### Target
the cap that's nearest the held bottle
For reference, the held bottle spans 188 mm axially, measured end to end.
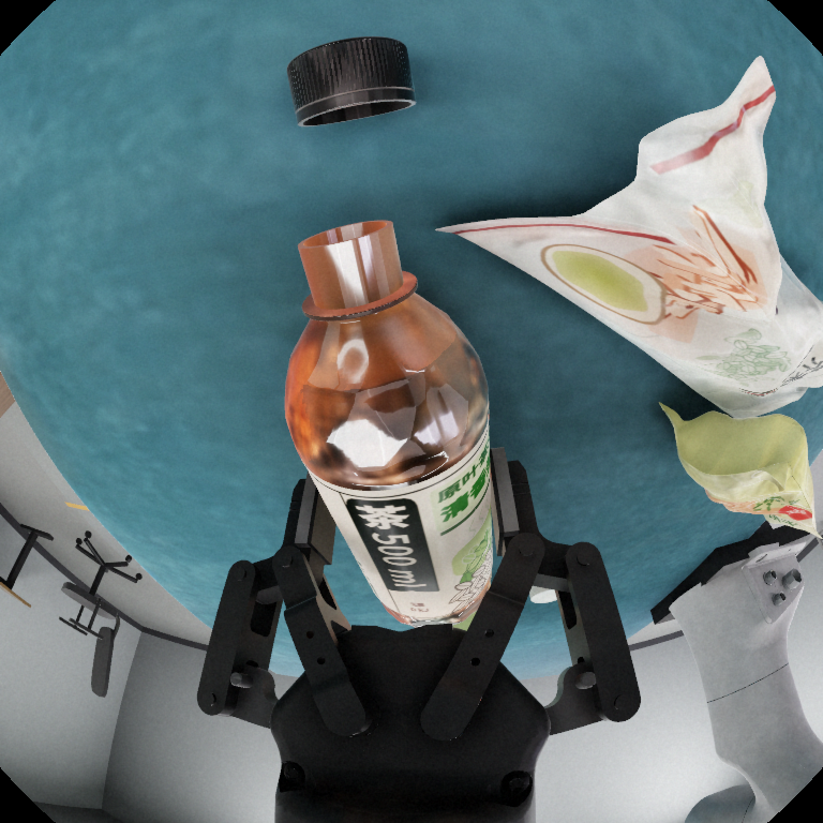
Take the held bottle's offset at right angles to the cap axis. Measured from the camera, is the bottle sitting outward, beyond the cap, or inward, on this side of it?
Inward
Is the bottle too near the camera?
Yes
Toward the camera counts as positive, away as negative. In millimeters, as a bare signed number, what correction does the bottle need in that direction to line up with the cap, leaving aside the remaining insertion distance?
-4
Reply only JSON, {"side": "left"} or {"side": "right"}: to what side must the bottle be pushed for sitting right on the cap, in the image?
{"side": "right"}
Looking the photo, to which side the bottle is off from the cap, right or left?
Left
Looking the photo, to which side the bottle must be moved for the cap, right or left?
Right
